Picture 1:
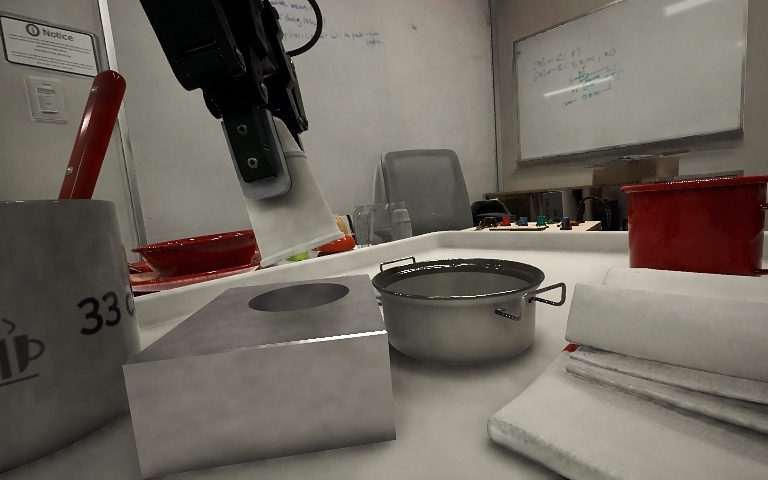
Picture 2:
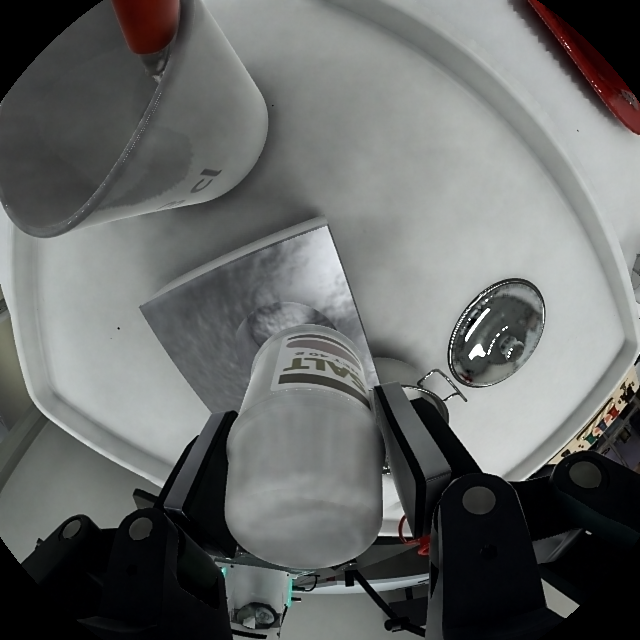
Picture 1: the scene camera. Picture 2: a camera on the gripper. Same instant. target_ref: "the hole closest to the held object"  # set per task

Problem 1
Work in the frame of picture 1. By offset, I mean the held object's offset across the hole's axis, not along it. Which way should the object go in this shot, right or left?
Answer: It should go left.

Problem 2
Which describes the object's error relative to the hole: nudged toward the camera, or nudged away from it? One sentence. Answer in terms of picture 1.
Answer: It's nudged away from the camera.

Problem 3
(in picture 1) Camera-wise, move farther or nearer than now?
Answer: Nearer

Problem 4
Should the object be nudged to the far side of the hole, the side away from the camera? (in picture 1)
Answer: No

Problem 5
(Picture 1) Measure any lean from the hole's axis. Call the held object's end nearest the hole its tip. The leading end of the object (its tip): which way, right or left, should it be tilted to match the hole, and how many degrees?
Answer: Left, 14°

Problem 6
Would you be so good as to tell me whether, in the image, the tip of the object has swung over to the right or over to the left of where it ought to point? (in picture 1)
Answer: It has swung 14° over to the right.

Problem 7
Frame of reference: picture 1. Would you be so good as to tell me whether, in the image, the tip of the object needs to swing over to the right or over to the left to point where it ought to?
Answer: It needs to swing 14° over to the left.

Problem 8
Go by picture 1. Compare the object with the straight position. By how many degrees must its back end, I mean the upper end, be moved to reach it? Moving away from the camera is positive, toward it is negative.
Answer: -7°

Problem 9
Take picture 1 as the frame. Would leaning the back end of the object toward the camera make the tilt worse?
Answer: No
